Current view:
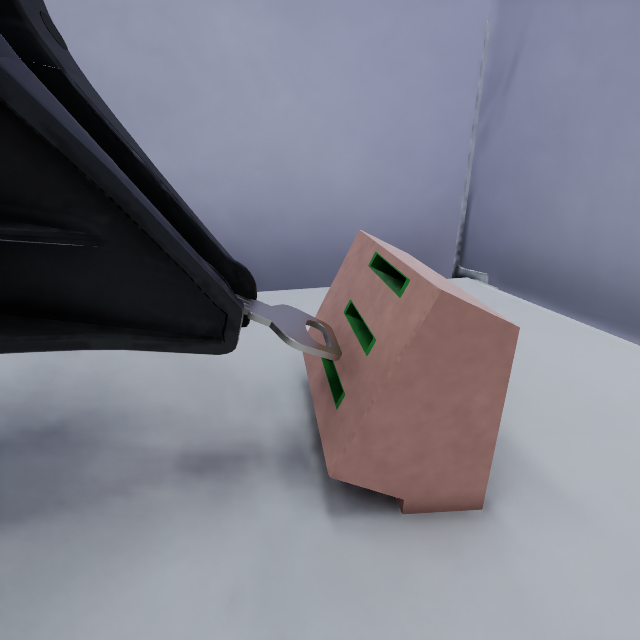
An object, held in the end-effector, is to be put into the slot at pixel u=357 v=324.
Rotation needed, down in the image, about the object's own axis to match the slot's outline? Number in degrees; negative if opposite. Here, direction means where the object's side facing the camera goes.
-1
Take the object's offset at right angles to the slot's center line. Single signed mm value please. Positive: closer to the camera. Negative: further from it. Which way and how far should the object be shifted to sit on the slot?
-3.1
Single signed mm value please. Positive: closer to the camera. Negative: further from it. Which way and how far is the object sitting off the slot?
3.1
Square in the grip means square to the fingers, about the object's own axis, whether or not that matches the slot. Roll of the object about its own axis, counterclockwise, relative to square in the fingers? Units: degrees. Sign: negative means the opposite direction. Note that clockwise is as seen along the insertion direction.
0
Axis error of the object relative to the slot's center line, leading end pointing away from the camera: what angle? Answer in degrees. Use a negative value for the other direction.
0
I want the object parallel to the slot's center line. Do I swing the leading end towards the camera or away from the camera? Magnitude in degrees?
0°
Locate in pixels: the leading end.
[335, 342]
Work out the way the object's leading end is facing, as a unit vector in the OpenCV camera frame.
[0.89, 0.37, 0.28]
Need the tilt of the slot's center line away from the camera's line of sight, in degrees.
69°
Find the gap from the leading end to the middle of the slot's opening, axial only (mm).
5.0 mm
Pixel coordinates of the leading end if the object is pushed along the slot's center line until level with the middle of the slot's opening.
[351, 349]
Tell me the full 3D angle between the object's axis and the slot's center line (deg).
0°
